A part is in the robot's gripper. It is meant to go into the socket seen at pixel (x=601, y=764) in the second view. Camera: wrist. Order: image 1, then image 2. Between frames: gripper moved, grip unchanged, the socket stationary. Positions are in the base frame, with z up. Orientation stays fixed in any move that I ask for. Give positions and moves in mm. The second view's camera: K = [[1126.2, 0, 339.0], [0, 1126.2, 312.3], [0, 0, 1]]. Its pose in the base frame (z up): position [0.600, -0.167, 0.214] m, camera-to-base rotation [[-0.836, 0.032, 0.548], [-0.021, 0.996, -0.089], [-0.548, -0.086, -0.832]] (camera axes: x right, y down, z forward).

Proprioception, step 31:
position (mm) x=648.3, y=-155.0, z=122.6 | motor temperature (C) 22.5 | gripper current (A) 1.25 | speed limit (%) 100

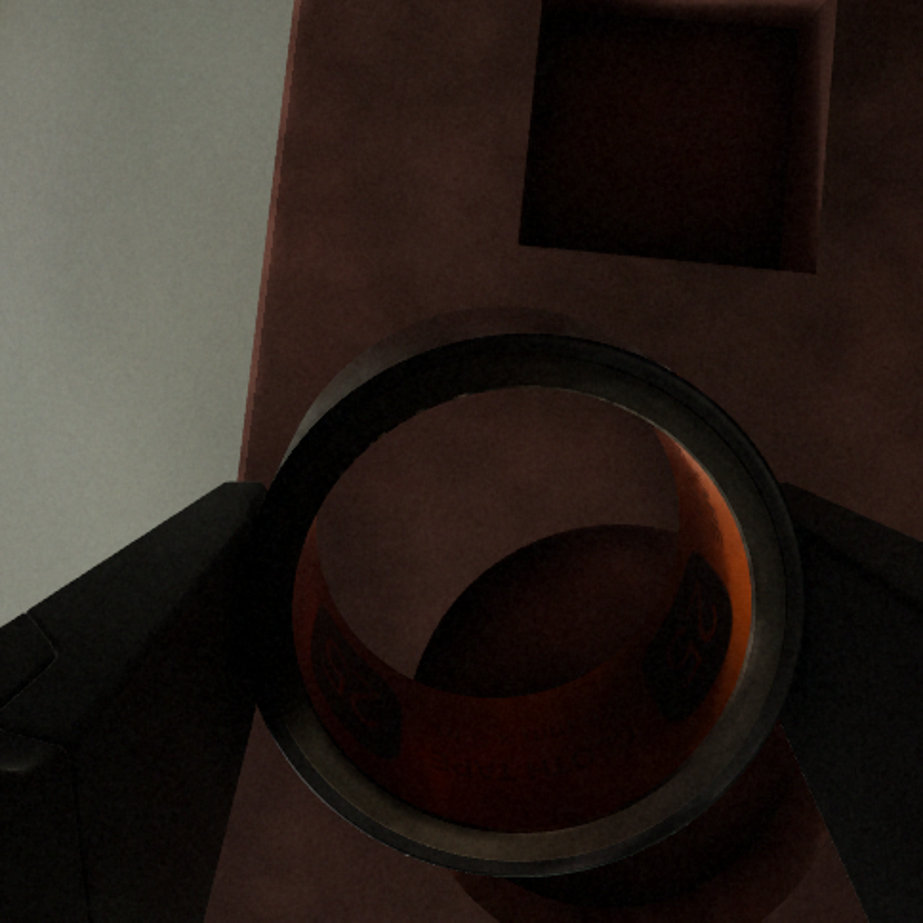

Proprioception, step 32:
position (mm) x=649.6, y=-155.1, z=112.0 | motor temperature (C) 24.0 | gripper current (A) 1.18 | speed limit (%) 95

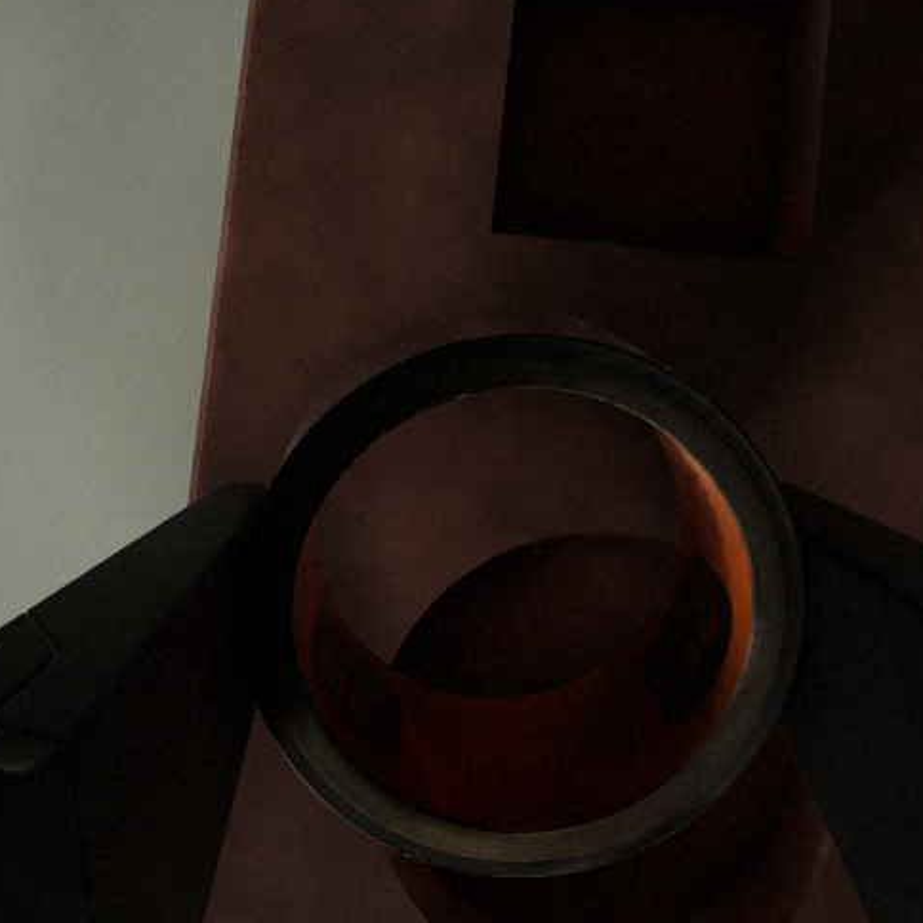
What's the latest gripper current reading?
1.18 A

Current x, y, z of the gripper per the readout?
x=649.6, y=-155.1, z=112.0

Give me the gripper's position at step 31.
x=648.3, y=-155.0, z=122.6

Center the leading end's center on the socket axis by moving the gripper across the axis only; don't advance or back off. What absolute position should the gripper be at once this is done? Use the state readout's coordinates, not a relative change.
x=638.6, y=-128.0, z=106.0

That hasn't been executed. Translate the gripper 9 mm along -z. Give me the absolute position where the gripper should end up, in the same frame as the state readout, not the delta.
x=649.6, y=-155.1, z=103.0
